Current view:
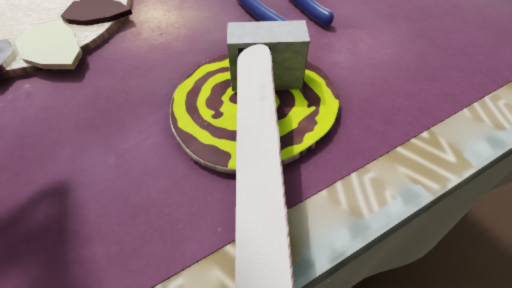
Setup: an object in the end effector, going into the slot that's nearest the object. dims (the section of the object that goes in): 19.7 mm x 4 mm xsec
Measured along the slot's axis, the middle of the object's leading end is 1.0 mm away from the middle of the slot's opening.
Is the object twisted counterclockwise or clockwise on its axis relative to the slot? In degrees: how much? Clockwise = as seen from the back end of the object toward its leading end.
19° counterclockwise
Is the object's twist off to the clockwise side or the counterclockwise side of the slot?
counterclockwise
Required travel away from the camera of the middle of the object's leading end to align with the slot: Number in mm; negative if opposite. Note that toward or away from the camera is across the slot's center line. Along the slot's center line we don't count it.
3
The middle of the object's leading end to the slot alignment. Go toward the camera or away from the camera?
Away
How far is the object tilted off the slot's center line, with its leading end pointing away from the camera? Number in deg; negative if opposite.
1
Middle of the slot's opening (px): x=254, y=51
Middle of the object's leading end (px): x=253, y=48
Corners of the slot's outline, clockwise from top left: x=236, y=48, x=272, y=47, x=271, y=54, x=237, y=55
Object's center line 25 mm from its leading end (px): x=255, y=75
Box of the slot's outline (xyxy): [236, 47, 272, 55]
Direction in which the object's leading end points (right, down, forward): [-0.03, -0.79, 0.61]
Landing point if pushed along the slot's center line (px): x=253, y=47
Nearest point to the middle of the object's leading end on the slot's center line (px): x=254, y=52
